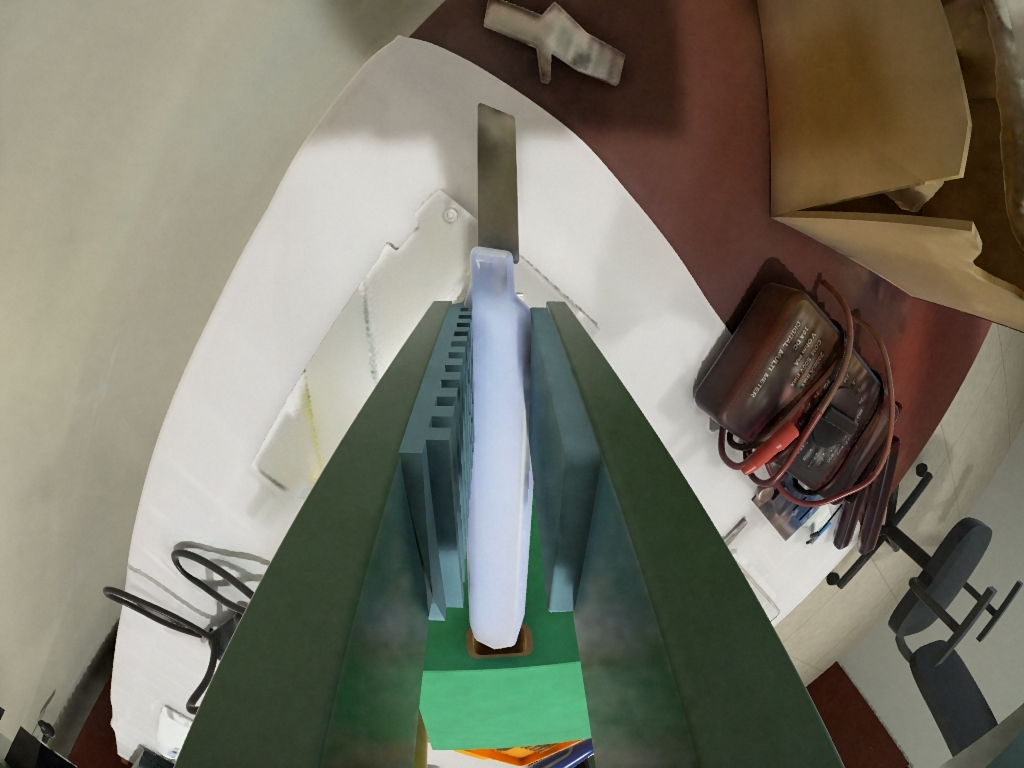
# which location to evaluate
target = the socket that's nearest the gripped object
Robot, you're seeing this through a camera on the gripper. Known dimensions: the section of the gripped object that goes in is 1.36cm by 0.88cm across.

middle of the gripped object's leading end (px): [498, 640]
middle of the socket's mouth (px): [499, 640]
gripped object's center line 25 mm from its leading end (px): [499, 574]
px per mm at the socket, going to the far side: 2.8
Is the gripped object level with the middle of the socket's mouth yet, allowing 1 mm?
yes
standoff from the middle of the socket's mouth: 0.7 mm
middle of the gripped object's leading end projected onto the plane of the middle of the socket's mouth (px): [498, 642]
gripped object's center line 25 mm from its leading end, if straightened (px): [497, 575]
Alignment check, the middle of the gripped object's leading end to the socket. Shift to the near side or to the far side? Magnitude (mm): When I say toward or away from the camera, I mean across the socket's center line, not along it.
0.5 mm to the far side
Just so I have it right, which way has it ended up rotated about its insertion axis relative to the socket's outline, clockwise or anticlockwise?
Clockwise
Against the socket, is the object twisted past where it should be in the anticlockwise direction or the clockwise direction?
clockwise
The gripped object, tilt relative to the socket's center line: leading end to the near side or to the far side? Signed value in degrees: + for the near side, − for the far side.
1
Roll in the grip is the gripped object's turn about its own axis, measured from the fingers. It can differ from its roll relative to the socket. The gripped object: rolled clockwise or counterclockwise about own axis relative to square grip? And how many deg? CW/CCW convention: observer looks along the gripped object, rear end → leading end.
6° clockwise
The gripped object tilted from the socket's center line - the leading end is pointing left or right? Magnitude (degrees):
1° left
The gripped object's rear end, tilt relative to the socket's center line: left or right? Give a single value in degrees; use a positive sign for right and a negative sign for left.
1
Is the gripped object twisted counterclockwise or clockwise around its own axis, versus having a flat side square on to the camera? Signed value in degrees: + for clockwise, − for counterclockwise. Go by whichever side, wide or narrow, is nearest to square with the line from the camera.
5
